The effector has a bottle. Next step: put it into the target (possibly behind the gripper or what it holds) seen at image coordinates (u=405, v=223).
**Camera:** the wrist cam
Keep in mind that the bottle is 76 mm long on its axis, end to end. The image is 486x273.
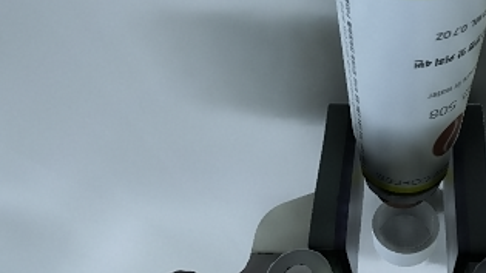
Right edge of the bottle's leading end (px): (431, 185)
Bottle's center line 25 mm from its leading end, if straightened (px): (405, 121)

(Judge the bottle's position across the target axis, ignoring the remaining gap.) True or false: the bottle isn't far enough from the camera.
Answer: False
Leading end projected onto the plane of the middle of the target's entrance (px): (400, 216)
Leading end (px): (402, 183)
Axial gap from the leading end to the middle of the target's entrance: 18 mm

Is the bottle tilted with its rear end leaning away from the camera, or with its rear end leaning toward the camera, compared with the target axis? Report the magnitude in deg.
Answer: Toward, 7 degrees

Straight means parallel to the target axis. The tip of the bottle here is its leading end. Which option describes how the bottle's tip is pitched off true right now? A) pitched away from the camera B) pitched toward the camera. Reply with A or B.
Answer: A
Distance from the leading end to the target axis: 3 mm
